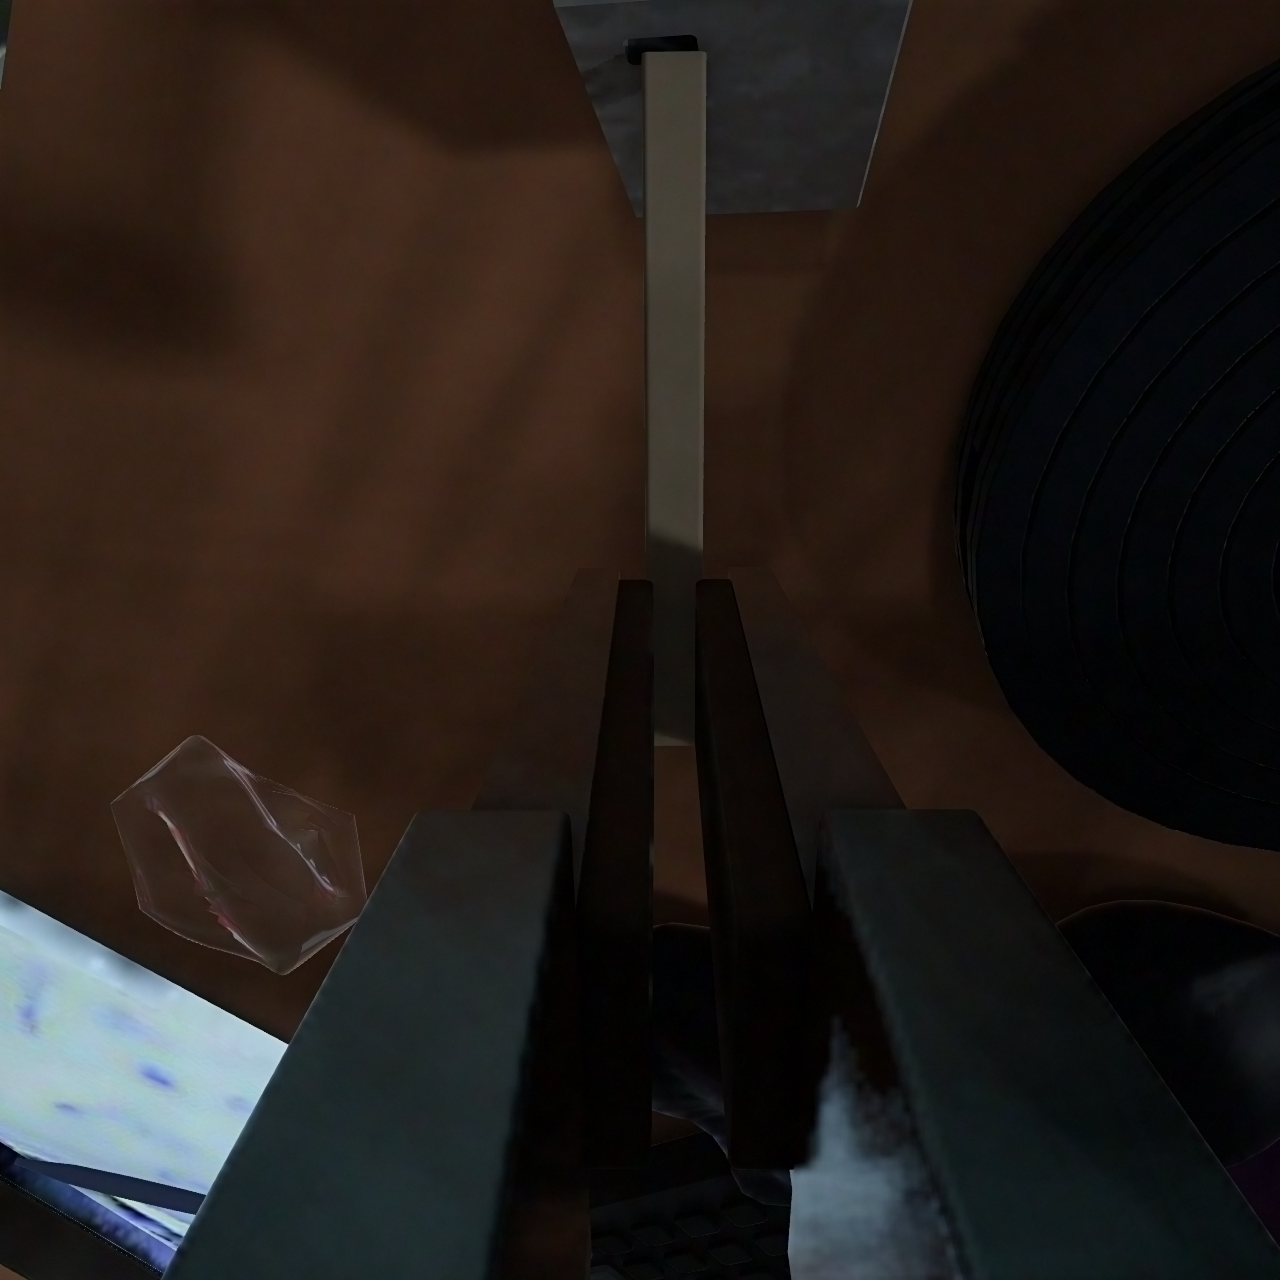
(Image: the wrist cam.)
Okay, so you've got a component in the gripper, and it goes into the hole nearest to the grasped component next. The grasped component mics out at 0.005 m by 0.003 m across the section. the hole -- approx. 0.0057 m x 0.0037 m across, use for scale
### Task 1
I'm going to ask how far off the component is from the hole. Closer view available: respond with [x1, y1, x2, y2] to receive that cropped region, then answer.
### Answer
[440, 0, 950, 510]
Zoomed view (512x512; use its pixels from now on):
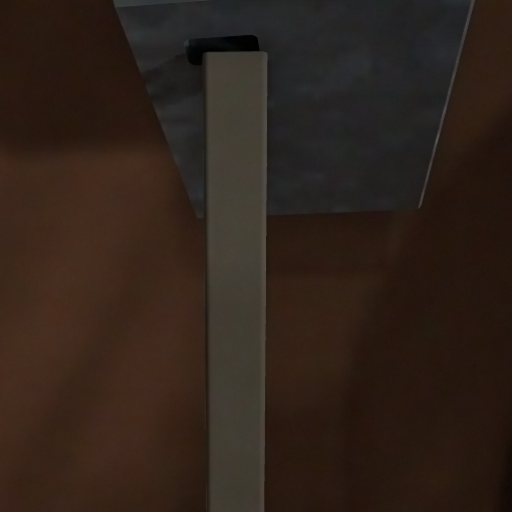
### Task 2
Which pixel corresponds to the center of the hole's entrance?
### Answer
(222, 50)
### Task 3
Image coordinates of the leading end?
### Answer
(234, 59)
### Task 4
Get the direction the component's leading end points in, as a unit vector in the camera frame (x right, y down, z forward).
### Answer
[-0.01, -0.97, -0.24]
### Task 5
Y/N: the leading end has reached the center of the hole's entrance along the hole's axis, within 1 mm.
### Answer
Yes
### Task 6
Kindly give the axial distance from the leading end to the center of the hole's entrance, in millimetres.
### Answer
1
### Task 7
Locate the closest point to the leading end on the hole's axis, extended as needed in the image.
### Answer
(222, 57)
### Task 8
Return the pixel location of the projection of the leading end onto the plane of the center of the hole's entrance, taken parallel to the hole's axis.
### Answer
(234, 52)
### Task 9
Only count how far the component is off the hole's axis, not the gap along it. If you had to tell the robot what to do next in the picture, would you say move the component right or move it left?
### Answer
I'd say move it left.
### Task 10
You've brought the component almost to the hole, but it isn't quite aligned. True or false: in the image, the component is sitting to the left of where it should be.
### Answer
False
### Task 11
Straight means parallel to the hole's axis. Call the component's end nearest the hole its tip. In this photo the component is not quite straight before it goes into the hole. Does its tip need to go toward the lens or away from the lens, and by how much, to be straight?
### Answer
Away from the lens, 8°
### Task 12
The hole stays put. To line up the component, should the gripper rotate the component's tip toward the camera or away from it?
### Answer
Rotate the tip 8° away from the camera.
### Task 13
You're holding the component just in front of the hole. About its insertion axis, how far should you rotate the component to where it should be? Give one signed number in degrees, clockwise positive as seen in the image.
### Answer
-8°
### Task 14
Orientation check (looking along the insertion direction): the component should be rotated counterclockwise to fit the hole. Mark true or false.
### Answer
True
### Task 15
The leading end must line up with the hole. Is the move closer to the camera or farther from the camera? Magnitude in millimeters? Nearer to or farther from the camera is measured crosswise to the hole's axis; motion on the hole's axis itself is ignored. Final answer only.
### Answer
0 mm
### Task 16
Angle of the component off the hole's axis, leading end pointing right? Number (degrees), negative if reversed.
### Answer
-1
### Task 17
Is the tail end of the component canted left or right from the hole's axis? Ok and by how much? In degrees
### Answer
1° right
